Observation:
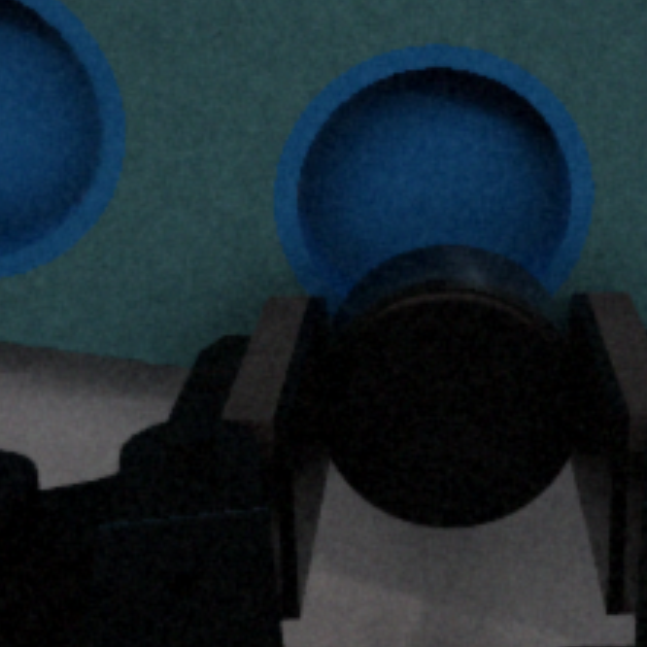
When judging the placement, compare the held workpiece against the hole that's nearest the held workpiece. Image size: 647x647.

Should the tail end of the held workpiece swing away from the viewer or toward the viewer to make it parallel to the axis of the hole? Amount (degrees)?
away, 6°

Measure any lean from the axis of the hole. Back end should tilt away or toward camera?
away

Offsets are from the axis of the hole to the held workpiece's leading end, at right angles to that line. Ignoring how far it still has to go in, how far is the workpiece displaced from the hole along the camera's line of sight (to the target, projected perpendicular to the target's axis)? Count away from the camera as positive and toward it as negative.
+19.5 mm

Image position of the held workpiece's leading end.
[448, 362]

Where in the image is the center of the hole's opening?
[435, 203]

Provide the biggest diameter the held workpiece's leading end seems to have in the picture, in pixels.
246 px

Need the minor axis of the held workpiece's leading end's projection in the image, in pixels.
231 px

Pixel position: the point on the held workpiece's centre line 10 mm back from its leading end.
[449, 391]

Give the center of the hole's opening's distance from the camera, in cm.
15.7 cm

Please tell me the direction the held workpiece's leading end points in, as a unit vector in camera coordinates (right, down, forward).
[-0.03, -0.25, 0.97]

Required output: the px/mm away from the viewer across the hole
7.8

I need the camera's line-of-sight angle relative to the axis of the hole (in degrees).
19°

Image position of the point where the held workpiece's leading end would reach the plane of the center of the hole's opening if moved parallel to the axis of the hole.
[446, 348]
